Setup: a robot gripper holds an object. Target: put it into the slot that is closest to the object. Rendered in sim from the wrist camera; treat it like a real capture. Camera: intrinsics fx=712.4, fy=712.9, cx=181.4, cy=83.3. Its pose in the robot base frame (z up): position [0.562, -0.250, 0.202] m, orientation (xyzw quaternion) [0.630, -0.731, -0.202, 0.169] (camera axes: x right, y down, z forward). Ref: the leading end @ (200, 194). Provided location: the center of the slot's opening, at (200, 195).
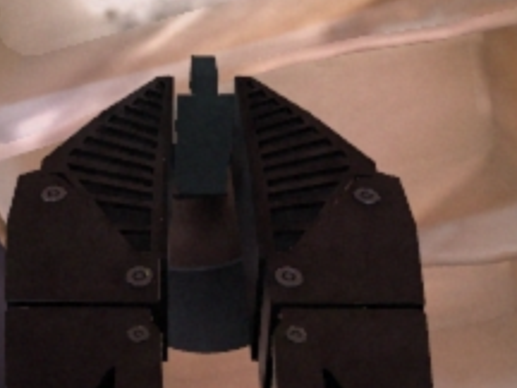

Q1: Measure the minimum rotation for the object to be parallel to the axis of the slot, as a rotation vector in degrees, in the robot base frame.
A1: [0, 1, 10]
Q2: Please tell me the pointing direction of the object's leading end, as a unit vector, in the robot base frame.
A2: [-0.99, 0.17, -0.01]
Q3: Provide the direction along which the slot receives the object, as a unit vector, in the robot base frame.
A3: [-1.00, 0.00, 0.00]
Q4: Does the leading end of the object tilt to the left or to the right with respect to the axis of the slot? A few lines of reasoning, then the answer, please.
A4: Leading end at (200, 194)
30 mm back along its center line: (204, 99)
If it were straight, that would be at (183, 99)
The difference has a component of 20.7 px to the right
At about 4.1 px/mm, that's 20.7 / 4.1 = 5.0 mm
Its back end leans asin(5.0 / 30) = 10° that way, so its leading end points to the left
Final answer: left
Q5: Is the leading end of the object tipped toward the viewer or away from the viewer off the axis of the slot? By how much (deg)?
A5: away, 2 degrees
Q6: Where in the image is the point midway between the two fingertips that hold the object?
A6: (203, 125)
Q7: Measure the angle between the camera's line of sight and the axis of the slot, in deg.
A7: 51 degrees
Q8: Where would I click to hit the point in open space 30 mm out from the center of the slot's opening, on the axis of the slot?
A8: (183, 100)
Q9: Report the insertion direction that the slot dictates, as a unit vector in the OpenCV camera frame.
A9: [0.15, 0.85, 0.50]
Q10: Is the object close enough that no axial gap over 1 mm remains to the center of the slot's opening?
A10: yes
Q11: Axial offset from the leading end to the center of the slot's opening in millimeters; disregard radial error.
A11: 0.3 mm
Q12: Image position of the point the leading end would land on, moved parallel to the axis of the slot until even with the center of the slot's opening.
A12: (200, 195)
